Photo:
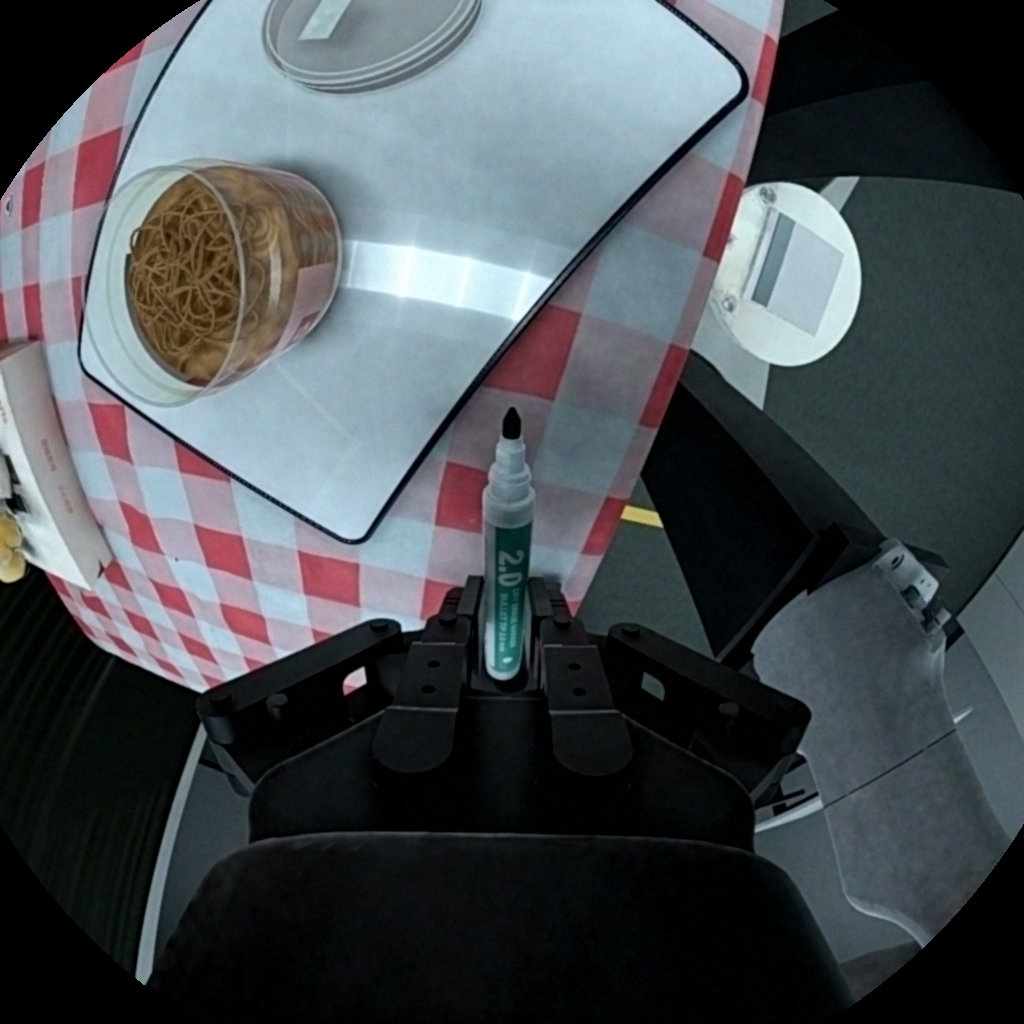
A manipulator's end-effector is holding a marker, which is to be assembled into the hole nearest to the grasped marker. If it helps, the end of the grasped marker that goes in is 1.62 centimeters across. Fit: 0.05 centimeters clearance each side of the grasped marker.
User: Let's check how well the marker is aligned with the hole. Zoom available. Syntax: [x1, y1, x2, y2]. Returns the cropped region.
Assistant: [420, 550, 580, 710]
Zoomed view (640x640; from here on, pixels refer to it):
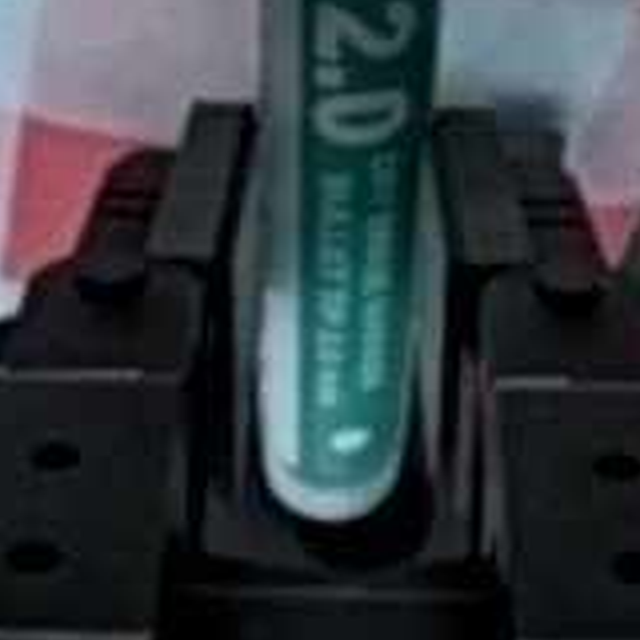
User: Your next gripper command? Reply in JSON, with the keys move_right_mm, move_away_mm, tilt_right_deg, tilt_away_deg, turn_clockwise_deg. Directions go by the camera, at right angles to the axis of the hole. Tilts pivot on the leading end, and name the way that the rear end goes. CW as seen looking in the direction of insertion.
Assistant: {"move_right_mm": 3.9, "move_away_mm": -3.7, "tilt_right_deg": 0, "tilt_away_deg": 0, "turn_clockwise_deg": 0}
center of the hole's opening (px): (362, 507)
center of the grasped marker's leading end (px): (331, 469)
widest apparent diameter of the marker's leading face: 130 px
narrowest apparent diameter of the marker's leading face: 107 px
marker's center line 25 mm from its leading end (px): (335, 347)
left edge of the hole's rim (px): (289, 503)
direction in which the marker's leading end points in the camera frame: [-0.03, 0.80, 0.60]
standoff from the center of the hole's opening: 2.4 mm
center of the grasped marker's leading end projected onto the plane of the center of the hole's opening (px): (331, 479)
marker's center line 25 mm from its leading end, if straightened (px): (336, 349)
